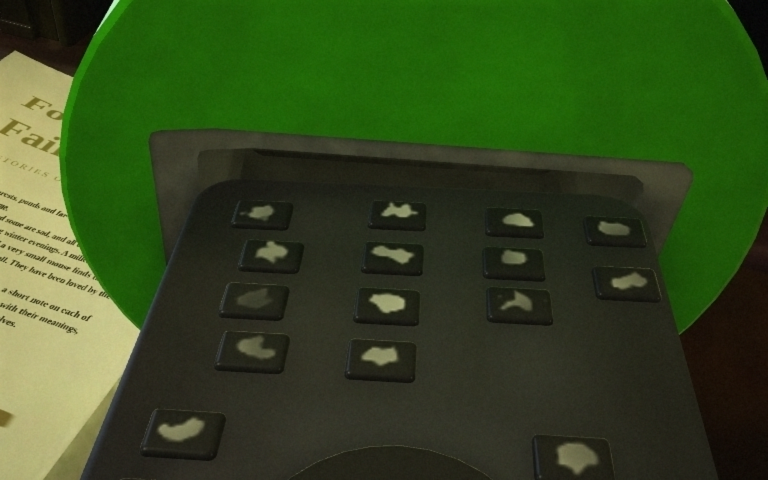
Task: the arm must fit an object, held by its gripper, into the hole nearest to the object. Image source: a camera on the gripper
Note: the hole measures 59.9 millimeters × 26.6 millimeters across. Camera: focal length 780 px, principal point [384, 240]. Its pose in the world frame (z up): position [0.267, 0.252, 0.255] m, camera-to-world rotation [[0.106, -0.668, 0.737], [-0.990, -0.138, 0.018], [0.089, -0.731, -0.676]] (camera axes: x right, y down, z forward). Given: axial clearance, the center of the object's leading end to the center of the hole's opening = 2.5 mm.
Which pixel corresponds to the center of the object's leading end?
[416, 246]

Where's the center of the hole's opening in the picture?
[414, 235]

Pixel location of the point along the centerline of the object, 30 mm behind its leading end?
[405, 426]

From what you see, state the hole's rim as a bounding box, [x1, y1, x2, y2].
[195, 144, 649, 310]

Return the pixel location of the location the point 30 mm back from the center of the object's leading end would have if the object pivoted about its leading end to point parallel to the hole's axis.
[423, 429]

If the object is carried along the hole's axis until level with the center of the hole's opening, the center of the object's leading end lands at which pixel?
[416, 233]

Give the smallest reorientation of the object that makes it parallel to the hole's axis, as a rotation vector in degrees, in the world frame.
[0, -1, 4]

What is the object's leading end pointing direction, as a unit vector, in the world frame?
[1.00, 0.03, -0.01]

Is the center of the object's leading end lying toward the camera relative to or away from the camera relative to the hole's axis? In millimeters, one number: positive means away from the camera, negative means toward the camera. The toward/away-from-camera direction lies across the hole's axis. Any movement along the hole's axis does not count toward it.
-0.2

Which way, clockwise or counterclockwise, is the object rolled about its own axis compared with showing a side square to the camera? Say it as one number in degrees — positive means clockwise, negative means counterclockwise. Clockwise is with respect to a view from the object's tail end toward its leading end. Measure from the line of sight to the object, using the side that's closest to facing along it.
-1

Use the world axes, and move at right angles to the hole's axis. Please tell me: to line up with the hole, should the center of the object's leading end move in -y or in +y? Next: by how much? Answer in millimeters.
+y, 0.2 mm

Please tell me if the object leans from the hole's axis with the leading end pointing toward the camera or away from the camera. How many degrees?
Away, 1°

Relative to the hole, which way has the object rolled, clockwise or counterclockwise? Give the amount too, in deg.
Counterclockwise, 5°

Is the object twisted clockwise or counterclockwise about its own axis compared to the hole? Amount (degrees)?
Counterclockwise, 5°

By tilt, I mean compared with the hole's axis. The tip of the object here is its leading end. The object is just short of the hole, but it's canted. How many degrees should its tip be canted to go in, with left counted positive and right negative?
+4°

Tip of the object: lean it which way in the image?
Left

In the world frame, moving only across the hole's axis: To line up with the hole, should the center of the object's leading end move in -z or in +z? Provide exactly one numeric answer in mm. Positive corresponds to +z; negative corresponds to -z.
-0.3

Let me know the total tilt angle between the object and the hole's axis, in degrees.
4°
